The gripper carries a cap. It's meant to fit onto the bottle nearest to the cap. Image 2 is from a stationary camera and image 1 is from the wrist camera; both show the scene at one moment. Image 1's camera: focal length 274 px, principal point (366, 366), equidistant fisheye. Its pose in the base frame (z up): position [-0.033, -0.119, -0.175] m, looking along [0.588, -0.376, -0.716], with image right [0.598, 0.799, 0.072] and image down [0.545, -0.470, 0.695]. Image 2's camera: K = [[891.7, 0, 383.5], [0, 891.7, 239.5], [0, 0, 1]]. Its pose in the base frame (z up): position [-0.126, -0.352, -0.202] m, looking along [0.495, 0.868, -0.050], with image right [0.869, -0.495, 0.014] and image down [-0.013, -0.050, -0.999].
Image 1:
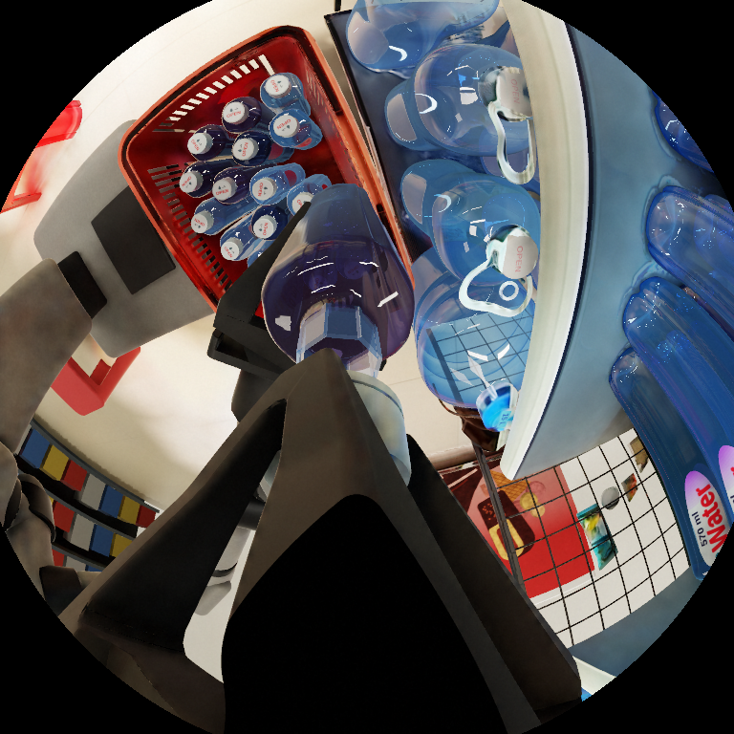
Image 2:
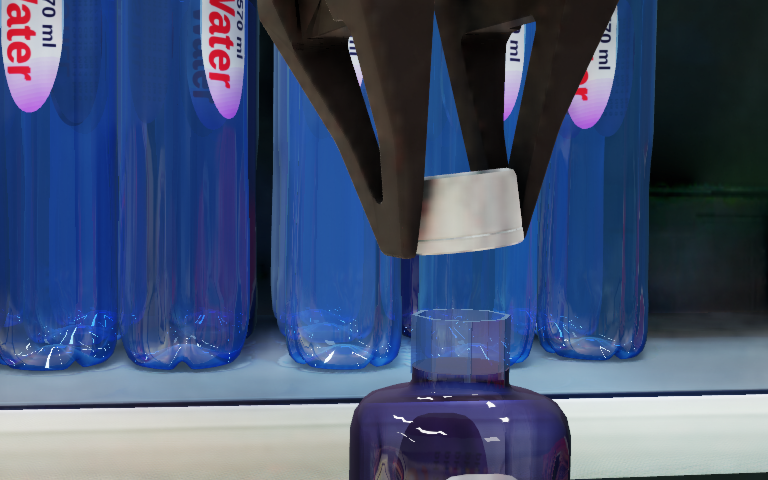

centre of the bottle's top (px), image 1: (337, 367)
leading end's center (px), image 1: (339, 418)
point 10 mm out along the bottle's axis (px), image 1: (337, 393)
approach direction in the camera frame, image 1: [-0.07, -0.69, 0.72]
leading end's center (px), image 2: (463, 246)
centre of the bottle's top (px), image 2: (461, 314)
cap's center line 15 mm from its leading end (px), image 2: (457, 190)
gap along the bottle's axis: 18.1 mm
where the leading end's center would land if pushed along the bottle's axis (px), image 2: (462, 314)
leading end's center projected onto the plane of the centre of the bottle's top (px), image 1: (338, 368)

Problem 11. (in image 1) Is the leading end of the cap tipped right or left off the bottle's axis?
right

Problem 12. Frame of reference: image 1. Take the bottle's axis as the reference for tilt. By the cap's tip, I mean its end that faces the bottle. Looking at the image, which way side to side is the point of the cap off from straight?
Right

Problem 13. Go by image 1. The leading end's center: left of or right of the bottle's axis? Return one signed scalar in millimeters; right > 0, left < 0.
0.3

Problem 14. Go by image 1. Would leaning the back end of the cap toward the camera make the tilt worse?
Yes
